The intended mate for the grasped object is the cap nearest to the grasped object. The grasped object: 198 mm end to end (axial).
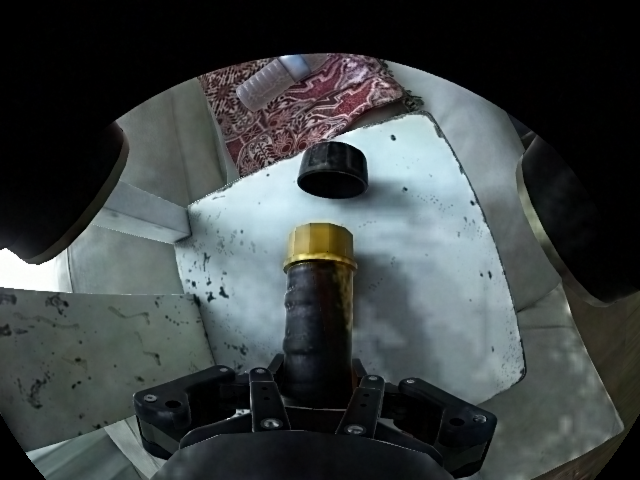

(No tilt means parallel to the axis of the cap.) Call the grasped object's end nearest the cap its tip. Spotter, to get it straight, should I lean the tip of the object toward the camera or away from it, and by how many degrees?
Toward the camera, 14.4°
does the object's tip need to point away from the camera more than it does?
no
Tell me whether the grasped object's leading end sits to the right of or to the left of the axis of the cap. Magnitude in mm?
4.8 mm left
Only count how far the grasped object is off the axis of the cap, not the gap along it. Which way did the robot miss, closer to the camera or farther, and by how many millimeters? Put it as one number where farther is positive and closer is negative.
+8.6 mm
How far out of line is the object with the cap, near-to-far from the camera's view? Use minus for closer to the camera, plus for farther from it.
+8.6 mm
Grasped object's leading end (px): (321, 238)
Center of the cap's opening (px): (332, 186)
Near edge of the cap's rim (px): (334, 171)
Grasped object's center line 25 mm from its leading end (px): (320, 271)
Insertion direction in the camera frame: [0.09, -0.98, 0.20]
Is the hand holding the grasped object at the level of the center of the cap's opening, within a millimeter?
No
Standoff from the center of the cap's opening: 37.2 mm
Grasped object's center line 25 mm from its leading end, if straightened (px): (318, 272)
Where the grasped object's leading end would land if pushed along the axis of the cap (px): (325, 190)
